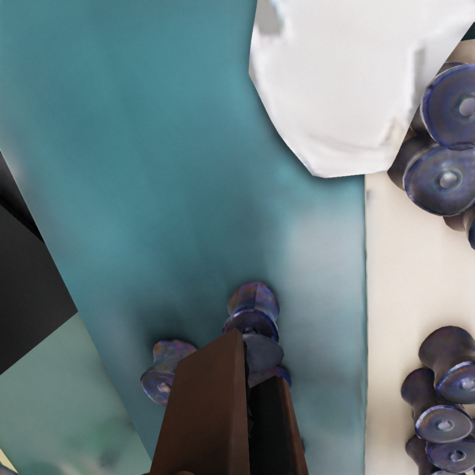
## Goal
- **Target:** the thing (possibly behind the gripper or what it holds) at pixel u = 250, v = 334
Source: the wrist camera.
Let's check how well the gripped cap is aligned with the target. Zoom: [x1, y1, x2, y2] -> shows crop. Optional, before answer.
[190, 270, 330, 410]
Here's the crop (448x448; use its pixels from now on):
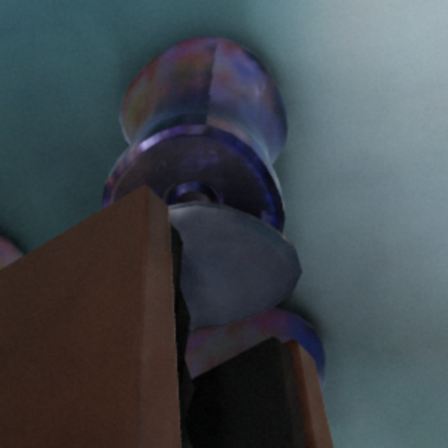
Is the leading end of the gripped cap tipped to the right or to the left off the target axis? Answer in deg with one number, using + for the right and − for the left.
-4.9
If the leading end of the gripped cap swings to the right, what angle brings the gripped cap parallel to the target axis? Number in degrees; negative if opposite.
4.9
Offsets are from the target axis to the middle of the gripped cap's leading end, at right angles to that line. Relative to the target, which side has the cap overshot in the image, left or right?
Right
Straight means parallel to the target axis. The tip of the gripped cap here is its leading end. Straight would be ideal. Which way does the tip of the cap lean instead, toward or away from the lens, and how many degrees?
Toward the lens, 3.0°
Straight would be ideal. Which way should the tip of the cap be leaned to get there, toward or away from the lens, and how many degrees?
Away from the lens, 3.0°
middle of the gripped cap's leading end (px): (210, 263)
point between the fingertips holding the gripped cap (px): (140, 333)
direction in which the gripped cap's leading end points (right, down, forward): [0.03, -0.49, 0.87]
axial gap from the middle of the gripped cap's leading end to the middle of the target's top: 9.8 mm
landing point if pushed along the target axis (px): (215, 207)
